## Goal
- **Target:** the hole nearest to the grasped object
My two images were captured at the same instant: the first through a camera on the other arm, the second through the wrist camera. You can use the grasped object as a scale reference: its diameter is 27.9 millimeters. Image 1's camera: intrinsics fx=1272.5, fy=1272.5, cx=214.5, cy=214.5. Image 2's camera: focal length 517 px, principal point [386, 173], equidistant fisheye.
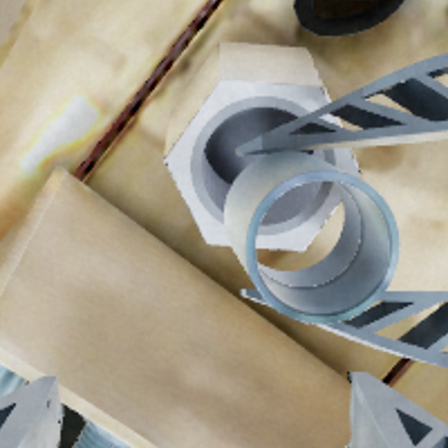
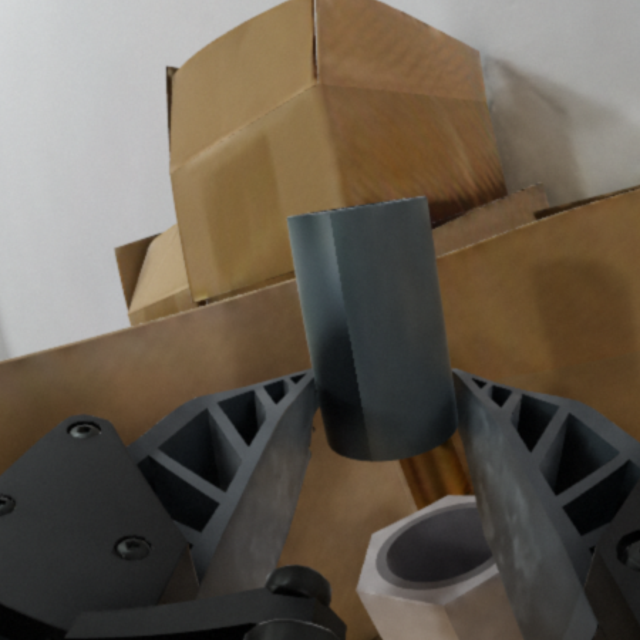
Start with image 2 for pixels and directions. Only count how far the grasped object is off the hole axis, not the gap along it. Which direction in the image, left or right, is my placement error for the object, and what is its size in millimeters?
Left, 1.8 mm

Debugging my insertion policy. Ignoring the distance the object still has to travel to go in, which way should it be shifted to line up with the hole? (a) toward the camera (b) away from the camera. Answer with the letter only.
b

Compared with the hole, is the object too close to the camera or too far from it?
Too close

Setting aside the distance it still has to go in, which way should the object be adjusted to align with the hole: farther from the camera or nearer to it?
Farther

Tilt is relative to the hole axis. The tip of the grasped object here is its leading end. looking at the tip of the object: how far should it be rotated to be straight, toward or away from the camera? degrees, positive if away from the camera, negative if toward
-6°

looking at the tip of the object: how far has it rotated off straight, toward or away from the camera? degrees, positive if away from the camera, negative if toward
+6°

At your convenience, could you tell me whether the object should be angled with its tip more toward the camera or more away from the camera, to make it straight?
Toward

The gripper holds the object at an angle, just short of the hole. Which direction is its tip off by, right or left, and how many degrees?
Left, 10 degrees
